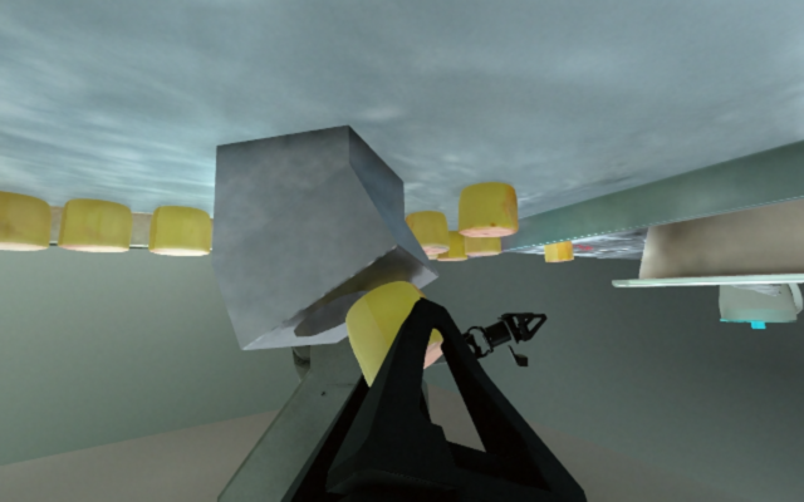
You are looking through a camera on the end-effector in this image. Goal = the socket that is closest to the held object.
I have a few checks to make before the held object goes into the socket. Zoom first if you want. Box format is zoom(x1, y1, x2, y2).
zoom(220, 190, 480, 450)
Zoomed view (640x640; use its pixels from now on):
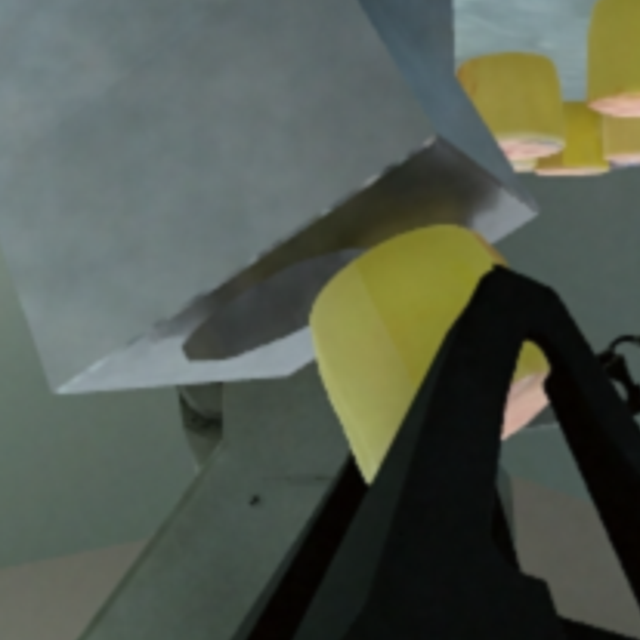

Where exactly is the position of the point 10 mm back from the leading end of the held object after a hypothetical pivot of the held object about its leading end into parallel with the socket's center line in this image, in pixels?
[418, 321]

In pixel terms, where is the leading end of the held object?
[393, 274]

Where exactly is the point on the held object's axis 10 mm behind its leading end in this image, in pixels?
[416, 320]

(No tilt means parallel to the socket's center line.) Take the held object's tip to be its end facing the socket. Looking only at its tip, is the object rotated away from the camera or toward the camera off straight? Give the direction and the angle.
Away from the camera, 8°

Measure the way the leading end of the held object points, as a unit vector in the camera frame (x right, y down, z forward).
[-0.45, -0.76, 0.48]

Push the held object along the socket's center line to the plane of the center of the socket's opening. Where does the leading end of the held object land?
[382, 255]

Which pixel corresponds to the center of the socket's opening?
[285, 306]

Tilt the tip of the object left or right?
Left

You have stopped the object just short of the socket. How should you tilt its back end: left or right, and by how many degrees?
Right, 2°
